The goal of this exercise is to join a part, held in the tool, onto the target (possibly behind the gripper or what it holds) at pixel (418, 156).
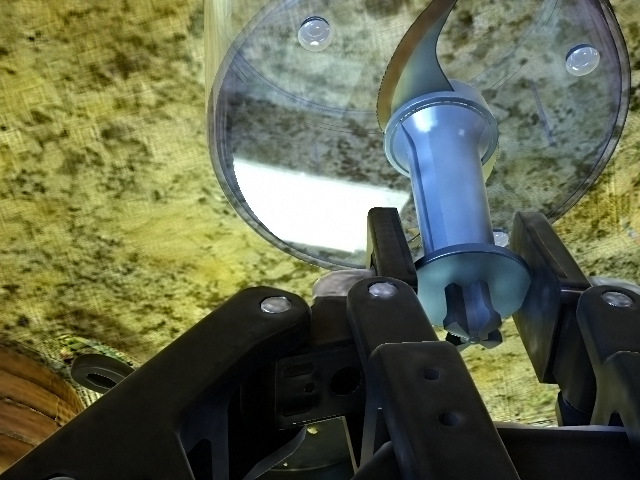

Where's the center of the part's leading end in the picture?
x=436, y=118

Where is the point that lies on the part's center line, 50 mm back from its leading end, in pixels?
x=461, y=267

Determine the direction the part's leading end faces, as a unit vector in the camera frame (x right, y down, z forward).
[0.00, -0.75, 0.66]

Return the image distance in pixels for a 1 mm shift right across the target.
3.6

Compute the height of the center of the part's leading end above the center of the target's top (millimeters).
3.0 mm

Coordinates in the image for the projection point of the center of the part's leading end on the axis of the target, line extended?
x=420, y=163

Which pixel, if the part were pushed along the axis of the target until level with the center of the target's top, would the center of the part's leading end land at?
x=435, y=111

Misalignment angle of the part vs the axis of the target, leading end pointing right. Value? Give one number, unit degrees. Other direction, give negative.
+3

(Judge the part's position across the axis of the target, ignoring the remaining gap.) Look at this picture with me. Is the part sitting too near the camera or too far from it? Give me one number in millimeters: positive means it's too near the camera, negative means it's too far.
+14.1 mm

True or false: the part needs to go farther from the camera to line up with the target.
True

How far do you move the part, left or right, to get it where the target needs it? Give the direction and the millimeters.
7.0 mm left
